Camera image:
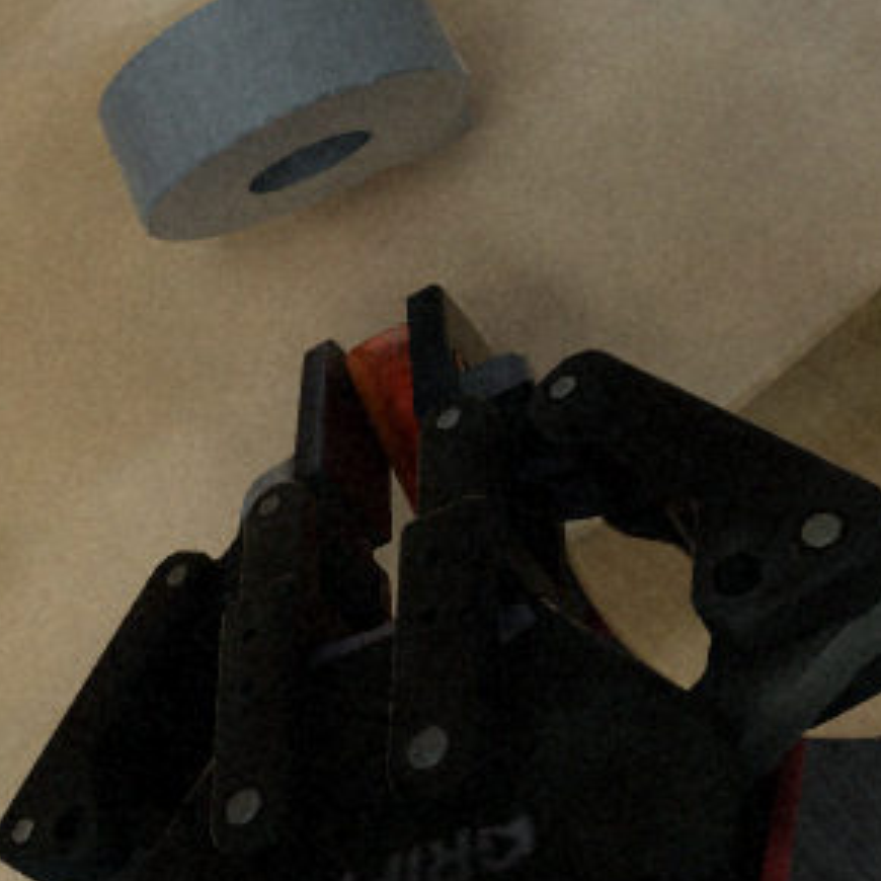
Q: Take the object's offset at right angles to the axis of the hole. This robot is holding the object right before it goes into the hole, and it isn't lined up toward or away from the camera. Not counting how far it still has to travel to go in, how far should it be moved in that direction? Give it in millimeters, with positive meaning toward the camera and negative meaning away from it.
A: +14.1 mm
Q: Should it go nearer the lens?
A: Yes
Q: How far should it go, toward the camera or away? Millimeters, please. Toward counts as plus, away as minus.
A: +14.1 mm
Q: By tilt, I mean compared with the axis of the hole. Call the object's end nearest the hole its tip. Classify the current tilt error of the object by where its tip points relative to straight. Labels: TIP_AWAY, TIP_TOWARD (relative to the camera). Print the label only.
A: TIP_AWAY
